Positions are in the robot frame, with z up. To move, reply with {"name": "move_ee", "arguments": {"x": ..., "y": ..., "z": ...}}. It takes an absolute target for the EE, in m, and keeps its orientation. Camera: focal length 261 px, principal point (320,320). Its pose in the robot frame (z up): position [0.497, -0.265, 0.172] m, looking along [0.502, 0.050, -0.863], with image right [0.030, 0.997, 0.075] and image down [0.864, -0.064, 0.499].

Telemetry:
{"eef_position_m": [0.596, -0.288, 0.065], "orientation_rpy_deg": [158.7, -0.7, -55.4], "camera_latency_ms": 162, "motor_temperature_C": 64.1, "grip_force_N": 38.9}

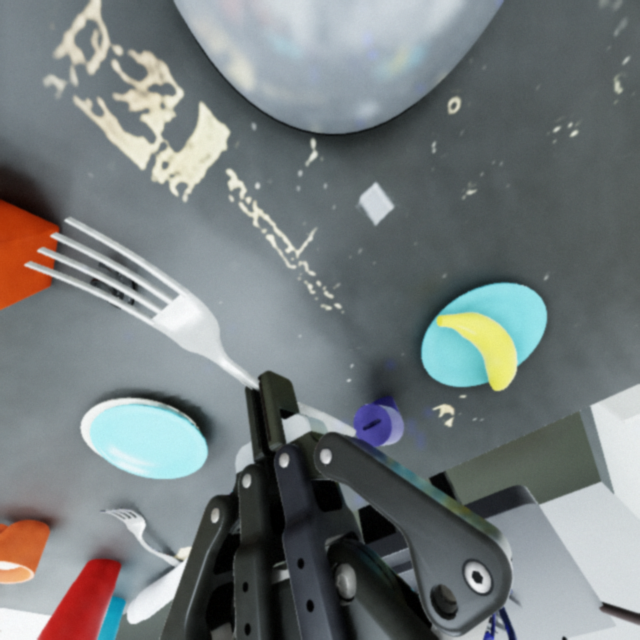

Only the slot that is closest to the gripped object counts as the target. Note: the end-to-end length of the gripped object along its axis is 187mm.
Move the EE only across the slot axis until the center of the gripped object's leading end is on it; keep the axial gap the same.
{"name": "move_ee", "arguments": {"x": 0.587, "y": -0.279, "z": 0.062}}
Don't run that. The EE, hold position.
{"name": "move_ee", "arguments": {"x": 0.596, "y": -0.288, "z": 0.065}}
